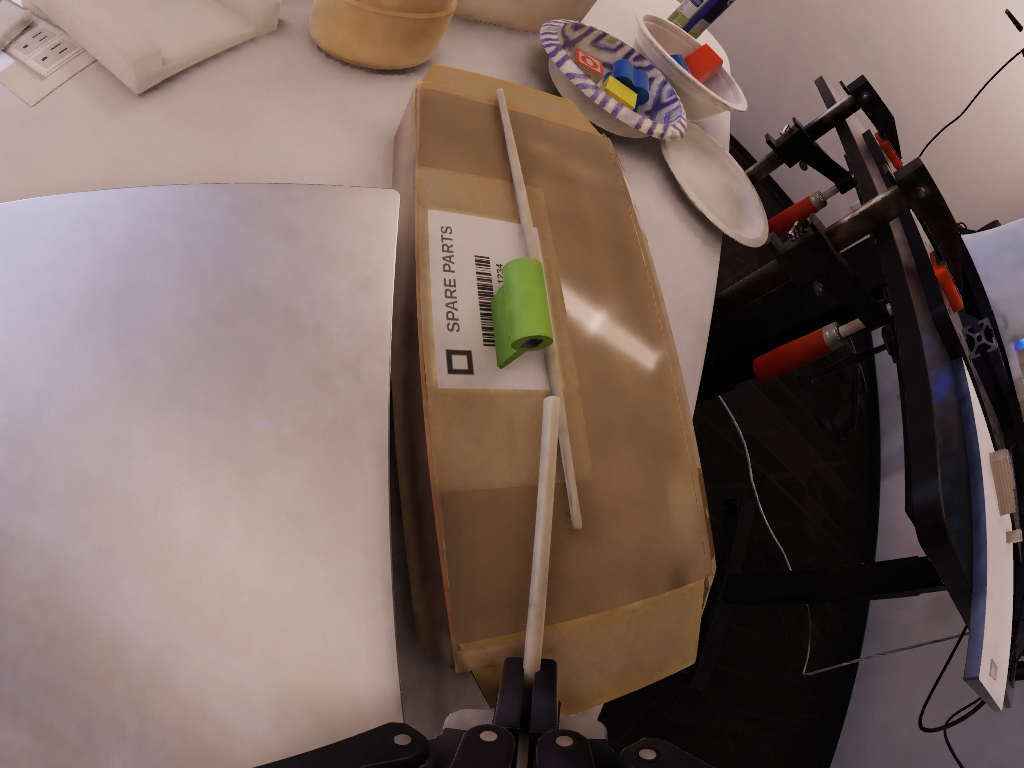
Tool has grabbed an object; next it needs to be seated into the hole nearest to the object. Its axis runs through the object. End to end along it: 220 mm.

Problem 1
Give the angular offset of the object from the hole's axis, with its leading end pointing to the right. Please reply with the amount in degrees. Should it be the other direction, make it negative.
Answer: +10
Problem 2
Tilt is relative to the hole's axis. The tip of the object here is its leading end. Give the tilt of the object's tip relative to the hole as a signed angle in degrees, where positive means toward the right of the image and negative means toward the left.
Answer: +10°
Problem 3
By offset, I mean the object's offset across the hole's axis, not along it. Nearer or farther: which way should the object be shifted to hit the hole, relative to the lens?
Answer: Farther
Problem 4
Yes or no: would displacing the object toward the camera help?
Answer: No
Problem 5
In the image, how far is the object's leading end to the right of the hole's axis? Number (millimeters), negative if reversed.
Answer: +3.9
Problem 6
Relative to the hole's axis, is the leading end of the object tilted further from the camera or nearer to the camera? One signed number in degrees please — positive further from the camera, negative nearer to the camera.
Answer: -1
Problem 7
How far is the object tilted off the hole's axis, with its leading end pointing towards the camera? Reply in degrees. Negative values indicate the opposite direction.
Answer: +1
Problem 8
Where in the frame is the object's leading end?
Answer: x=551, y=397
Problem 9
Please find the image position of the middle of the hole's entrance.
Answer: x=532, y=343
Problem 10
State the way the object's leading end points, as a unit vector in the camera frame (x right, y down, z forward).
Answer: [0.07, -0.96, 0.26]
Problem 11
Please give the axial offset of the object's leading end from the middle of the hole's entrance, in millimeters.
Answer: 19.1
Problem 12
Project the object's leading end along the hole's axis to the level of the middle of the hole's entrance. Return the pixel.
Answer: x=543, y=339
